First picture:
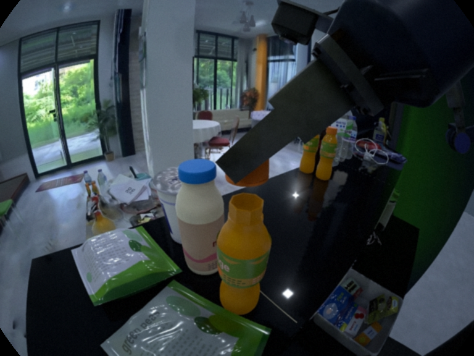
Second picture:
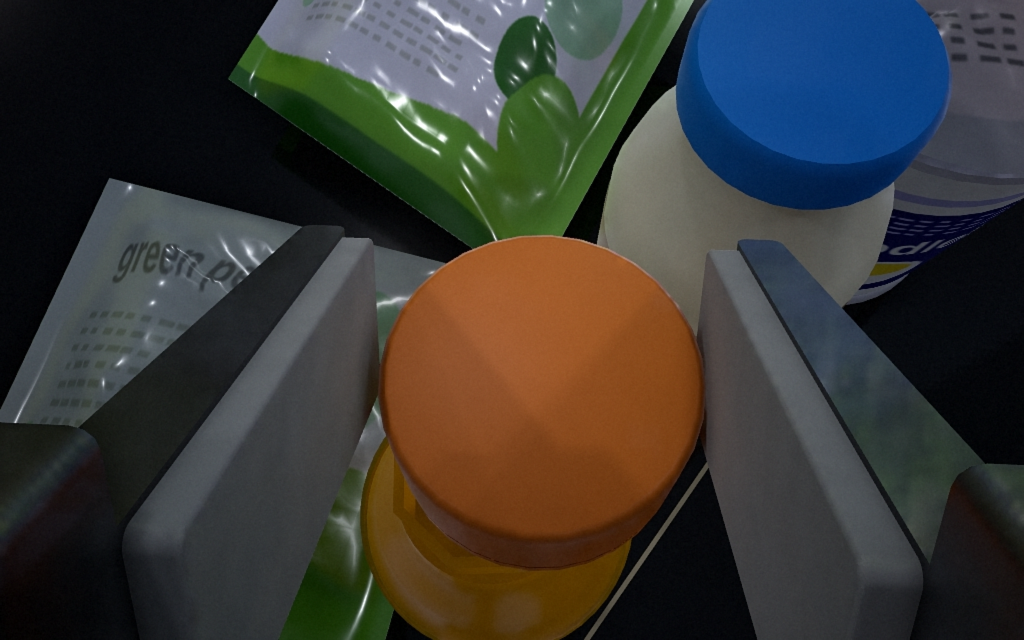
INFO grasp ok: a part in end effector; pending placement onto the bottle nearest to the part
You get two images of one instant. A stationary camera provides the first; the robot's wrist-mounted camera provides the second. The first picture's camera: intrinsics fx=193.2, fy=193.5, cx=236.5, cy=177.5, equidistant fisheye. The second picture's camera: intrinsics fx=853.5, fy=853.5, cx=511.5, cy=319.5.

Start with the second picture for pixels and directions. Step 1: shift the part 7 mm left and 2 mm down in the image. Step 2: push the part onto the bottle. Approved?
No. Swing the part's upper end 4° down in the image, pivoting on its lower end. Then make that move, and push it straight on.
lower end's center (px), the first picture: (247, 177)
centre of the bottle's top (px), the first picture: (246, 201)
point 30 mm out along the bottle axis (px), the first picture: (249, 164)
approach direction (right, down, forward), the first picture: [-0.03, 0.90, 0.44]
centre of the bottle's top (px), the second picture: (487, 469)
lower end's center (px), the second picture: (539, 426)
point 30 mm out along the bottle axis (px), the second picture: (475, 417)
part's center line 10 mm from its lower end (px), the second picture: (540, 399)
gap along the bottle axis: 17 mm
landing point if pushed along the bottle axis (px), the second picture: (537, 454)
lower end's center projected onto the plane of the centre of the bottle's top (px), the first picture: (245, 196)
